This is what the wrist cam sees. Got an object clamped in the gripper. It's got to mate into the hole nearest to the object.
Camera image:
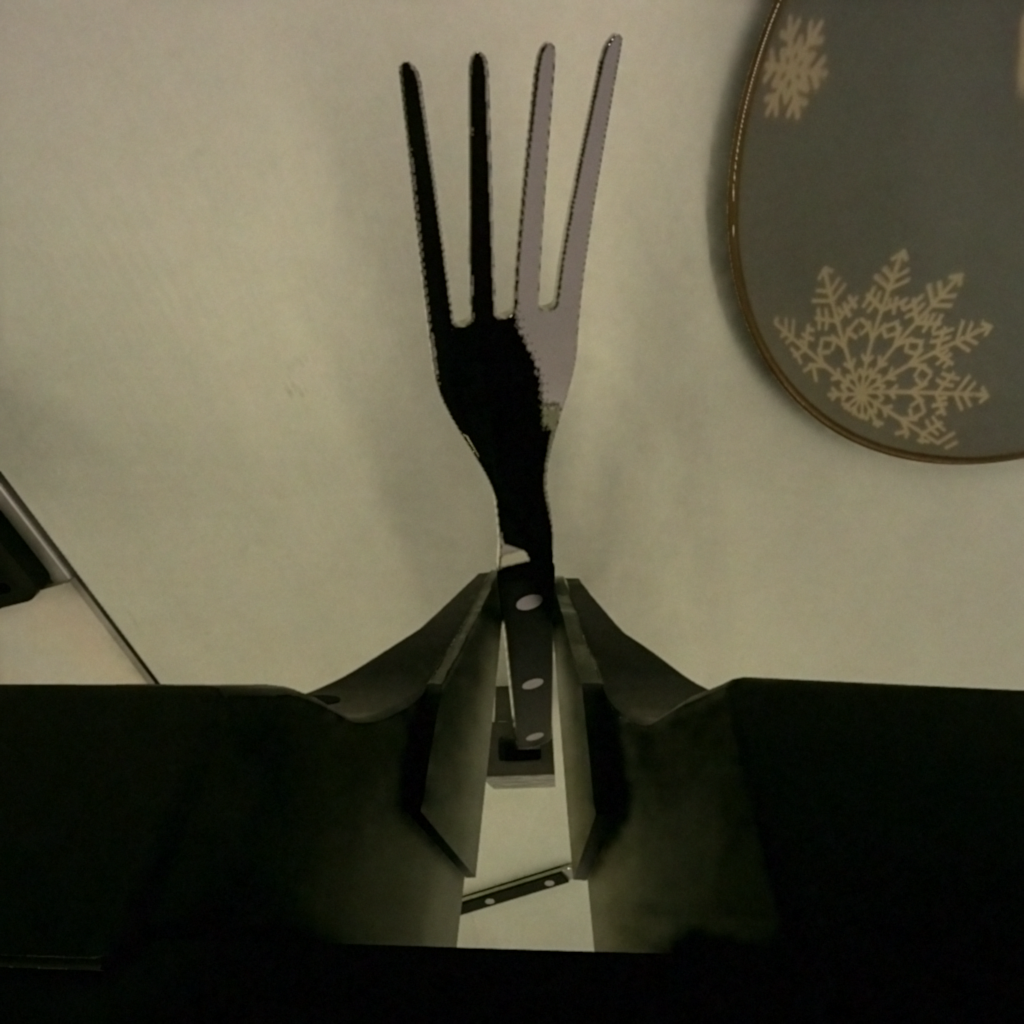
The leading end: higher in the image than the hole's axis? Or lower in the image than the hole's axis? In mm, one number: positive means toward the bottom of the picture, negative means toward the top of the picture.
-0.5
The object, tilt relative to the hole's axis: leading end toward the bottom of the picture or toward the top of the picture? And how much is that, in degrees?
Down, 10°
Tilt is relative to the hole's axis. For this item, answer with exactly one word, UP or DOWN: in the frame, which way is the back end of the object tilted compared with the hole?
UP
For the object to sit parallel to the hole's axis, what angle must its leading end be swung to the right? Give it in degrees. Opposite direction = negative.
+1
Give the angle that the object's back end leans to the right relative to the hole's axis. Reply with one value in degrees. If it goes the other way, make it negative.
+1
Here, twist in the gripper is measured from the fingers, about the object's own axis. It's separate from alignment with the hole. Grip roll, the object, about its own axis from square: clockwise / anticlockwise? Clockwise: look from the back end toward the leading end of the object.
Anticlockwise
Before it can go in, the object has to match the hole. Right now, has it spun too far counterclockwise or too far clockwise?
counterclockwise
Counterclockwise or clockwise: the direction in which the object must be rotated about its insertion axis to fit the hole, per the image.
clockwise
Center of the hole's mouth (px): [519, 748]
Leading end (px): [533, 740]
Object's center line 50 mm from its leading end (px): [531, 686]
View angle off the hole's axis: 8°
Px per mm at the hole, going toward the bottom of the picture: 2.7
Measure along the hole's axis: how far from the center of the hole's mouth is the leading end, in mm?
Unclear from nearly end-on: probably 0 to 21 mm. A side view would help.
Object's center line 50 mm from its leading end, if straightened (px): [527, 714]
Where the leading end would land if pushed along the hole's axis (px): [534, 746]
